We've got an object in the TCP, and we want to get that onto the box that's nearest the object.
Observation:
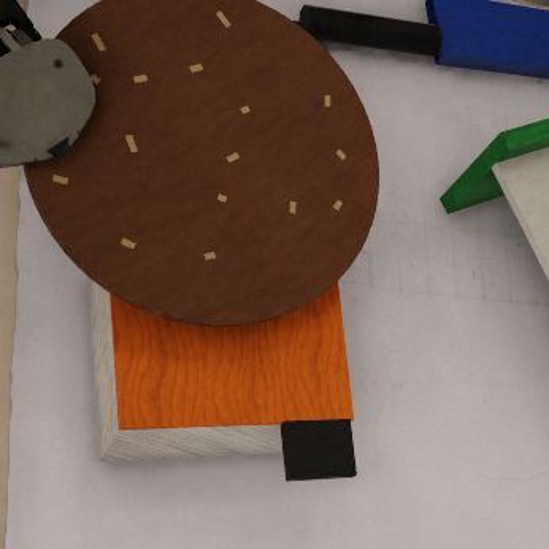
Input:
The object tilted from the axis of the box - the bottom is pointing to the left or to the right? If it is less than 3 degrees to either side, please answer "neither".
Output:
left
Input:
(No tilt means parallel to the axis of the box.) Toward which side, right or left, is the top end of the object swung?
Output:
right
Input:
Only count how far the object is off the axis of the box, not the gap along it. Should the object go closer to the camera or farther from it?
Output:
Closer
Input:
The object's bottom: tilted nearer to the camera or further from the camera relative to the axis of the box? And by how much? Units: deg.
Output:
9.5 degrees further
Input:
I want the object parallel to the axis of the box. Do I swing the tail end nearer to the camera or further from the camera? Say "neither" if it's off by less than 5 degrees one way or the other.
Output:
further
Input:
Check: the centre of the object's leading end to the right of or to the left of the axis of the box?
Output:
left
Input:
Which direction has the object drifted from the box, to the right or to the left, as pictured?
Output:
It has drifted to the left.
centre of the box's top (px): [225, 231]
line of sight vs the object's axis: 21.1 degrees
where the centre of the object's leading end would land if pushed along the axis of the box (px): [196, 190]
